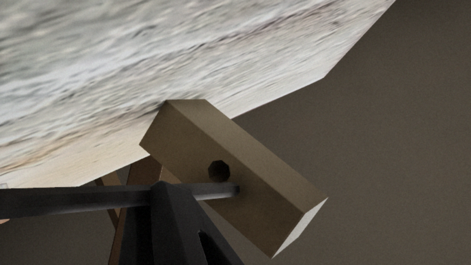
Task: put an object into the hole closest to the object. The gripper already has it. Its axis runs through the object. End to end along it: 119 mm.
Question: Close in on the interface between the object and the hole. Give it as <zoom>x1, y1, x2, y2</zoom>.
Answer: <zoom>160, 140, 260, 240</zoom>
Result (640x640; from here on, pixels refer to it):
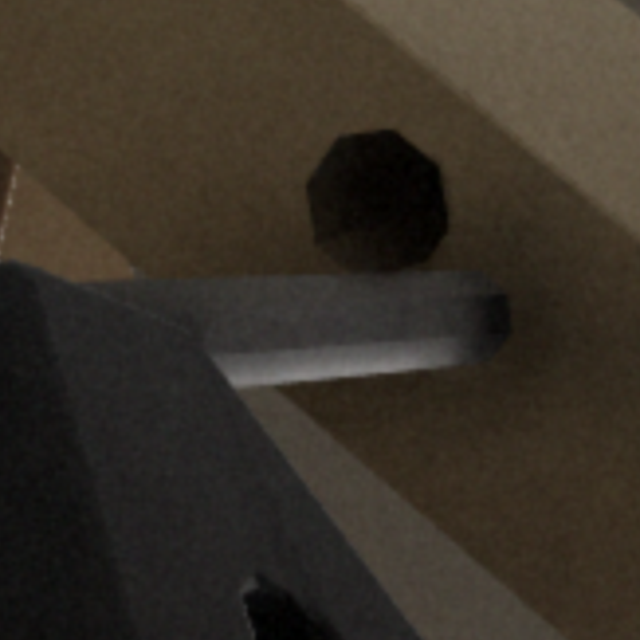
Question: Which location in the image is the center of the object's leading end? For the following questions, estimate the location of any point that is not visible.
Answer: x=470, y=317
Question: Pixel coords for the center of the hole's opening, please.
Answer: x=377, y=206
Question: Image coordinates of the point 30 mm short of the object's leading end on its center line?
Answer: x=239, y=332
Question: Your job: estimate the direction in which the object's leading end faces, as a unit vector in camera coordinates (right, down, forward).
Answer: [0.35, 0.07, 0.93]
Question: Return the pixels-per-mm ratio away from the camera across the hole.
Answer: 16.2
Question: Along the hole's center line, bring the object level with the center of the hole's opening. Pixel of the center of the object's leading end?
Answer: x=485, y=311
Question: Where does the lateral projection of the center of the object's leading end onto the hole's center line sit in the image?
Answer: x=361, y=211
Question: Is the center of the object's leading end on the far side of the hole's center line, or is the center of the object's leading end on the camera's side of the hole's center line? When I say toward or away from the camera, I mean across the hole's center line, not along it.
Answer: Camera's side
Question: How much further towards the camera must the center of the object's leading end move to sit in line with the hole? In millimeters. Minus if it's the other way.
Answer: -4.2
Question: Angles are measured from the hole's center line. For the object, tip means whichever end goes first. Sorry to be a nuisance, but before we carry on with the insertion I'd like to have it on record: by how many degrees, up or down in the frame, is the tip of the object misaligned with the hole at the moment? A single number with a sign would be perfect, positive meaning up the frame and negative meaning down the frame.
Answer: -7°
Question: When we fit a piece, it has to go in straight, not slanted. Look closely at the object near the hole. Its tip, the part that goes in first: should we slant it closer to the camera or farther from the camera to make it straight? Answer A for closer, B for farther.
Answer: A
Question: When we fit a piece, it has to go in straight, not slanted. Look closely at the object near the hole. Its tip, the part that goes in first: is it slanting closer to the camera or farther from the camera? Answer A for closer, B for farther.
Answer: B
